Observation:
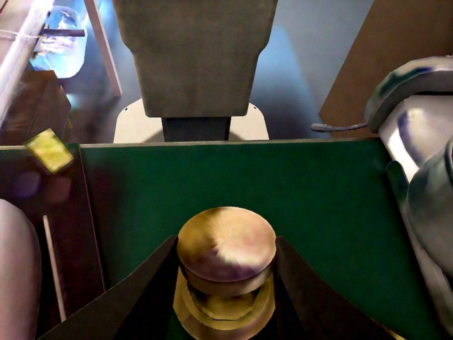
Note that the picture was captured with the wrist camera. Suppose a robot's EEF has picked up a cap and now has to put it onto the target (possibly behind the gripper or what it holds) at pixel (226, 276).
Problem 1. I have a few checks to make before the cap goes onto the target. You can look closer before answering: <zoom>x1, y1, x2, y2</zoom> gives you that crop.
<zoom>90, 140, 290, 340</zoom>
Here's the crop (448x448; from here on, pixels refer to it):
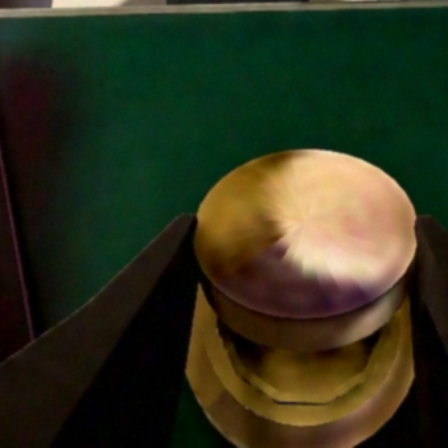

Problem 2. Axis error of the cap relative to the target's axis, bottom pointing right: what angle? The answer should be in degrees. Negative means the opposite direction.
12

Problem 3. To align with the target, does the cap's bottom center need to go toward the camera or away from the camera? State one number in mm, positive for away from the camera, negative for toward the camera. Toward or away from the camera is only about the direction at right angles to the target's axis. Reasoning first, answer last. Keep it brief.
Bottom at (306, 253), target at (305, 305)
Gap along the axis ≈ 10.4 mm
Pushed straight on, it lands at (302, 269)
Its miss has a component of 32.7 px away from the camera
Scale that way ≈ 5.16 px/mm
Offset = 32.7 / 5.16 = 6.3 mm
So: -6.3

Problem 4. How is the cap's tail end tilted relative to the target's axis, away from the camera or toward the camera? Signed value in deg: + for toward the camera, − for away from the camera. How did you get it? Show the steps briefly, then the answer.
Bottom at (306, 253)
10 mm back along its center line: (304, 214)
If it were straight, that would be at (311, 235)
The difference has a component of 19.6 px away from the camera
At about 5.49 px/mm, that's 19.6 / 5.49 = 3.6 mm
Its tail end leans asin(3.6 / 10) = 21° that way, so its bottom points toward the camera
So: -21
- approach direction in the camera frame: [-0.08, 0.56, 0.83]
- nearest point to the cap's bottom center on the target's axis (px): (310, 291)
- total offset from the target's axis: 6.9 mm
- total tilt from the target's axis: 25°
